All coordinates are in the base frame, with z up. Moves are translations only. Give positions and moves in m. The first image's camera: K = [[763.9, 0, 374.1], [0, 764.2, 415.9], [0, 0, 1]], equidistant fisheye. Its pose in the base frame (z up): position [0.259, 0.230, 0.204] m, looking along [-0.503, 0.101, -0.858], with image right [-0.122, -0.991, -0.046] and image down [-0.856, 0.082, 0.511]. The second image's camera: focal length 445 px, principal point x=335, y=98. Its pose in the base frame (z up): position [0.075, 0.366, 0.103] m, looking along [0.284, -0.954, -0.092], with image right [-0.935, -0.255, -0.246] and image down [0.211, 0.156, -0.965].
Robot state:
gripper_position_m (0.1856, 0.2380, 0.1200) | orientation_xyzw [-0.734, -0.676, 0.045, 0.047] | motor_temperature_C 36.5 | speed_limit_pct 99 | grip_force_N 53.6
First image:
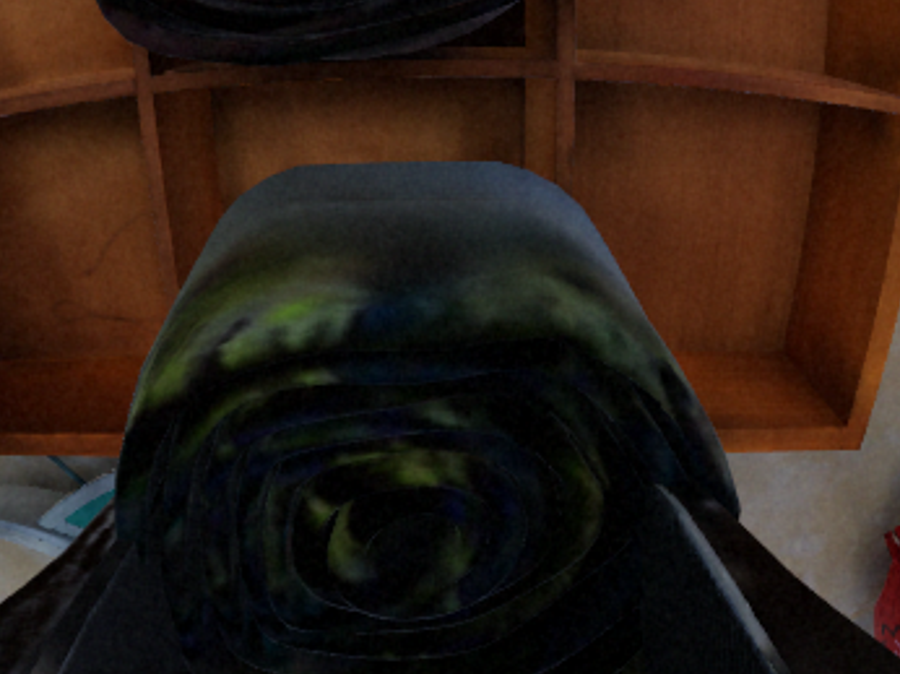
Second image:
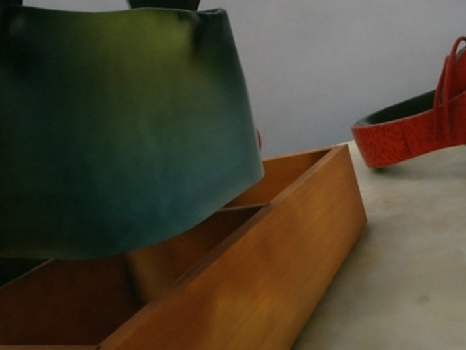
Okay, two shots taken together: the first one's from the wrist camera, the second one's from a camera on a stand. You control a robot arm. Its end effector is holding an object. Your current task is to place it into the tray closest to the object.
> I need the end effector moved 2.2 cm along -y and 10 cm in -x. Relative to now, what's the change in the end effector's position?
(-0.1000, -0.0220, 0.0000)
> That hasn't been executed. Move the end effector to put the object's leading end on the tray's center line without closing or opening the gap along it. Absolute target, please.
(0.1980, 0.2475, 0.1200)
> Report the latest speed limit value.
99%
